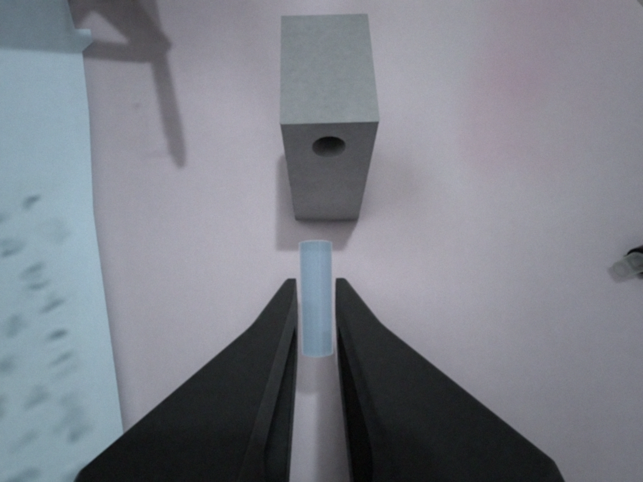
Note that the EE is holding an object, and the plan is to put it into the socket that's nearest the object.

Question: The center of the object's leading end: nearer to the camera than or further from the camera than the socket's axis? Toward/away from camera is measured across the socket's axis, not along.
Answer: Further
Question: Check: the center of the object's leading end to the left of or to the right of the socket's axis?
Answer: Left
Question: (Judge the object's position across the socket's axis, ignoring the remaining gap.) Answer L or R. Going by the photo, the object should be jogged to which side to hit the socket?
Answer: R
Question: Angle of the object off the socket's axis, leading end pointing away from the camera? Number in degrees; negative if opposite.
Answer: -17
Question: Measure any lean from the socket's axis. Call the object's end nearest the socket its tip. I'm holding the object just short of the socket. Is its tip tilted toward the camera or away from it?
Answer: Toward the camera.
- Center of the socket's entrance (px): [328, 147]
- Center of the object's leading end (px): [315, 240]
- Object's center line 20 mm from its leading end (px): [316, 307]
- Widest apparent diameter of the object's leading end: 33 px
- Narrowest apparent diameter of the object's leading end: 3 px
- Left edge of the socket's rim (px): [311, 147]
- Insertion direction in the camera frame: [-0.03, -0.93, 0.37]
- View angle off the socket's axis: 54 degrees
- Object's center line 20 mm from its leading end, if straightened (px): [317, 306]
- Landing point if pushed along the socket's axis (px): [313, 163]
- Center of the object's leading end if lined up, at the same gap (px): [332, 228]
